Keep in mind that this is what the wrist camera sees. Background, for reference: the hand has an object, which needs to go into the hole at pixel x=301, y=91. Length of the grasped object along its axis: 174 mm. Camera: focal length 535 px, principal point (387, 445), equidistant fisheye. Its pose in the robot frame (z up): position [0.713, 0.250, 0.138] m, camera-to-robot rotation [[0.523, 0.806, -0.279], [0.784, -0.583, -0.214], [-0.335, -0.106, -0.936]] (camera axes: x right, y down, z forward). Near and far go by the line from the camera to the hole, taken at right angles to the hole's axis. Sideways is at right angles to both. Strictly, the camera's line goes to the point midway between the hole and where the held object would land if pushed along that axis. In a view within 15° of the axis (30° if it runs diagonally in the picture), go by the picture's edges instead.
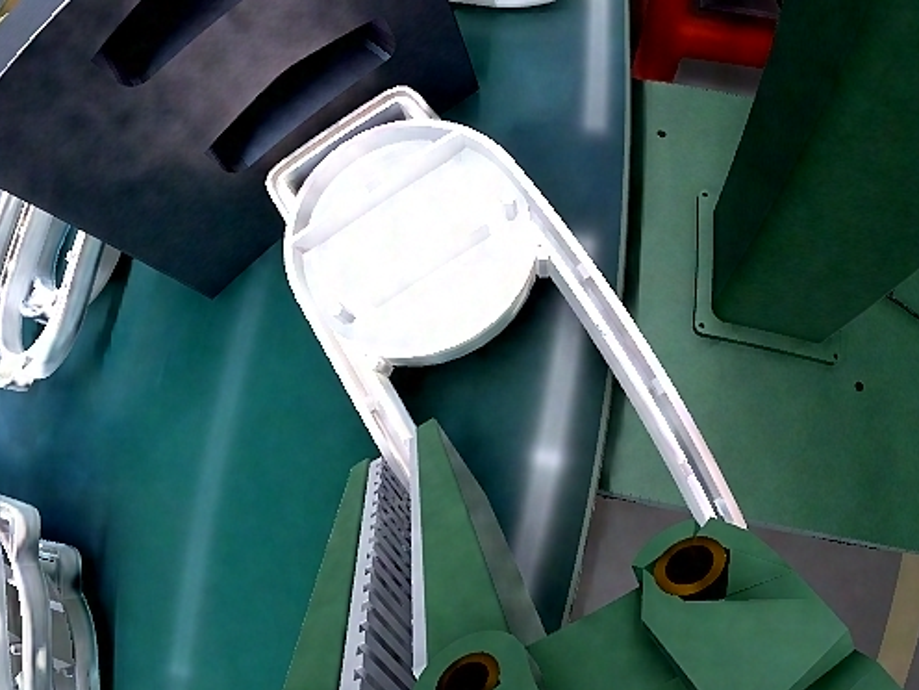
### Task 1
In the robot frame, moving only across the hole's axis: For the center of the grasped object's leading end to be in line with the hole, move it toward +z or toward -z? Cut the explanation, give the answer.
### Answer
+z

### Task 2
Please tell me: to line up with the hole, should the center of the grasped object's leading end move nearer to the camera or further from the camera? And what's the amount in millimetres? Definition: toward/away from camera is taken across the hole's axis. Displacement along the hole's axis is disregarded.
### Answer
15 mm nearer

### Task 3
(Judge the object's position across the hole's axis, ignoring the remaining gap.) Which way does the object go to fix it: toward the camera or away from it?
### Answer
Toward the camera, 15 mm.

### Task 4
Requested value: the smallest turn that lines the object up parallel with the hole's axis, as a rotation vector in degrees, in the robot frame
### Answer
[0, -6, 5]

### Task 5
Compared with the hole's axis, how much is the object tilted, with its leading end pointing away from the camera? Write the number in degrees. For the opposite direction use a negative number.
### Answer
-5

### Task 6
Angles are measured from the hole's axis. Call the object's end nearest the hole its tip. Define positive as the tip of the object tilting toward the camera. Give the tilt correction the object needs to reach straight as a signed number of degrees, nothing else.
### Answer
-5

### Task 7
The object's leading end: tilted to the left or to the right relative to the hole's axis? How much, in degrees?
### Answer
6° right

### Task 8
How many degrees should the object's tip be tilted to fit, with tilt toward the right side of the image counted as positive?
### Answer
-6°

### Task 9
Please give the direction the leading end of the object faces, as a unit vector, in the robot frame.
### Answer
[-0.99, 0.09, 0.10]
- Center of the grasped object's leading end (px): (337, 136)
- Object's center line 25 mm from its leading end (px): (380, 194)
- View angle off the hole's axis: 38°
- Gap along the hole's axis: 7 mm
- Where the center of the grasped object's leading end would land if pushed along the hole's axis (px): (325, 124)
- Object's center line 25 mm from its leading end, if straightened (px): (384, 184)
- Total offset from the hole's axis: 16 mm
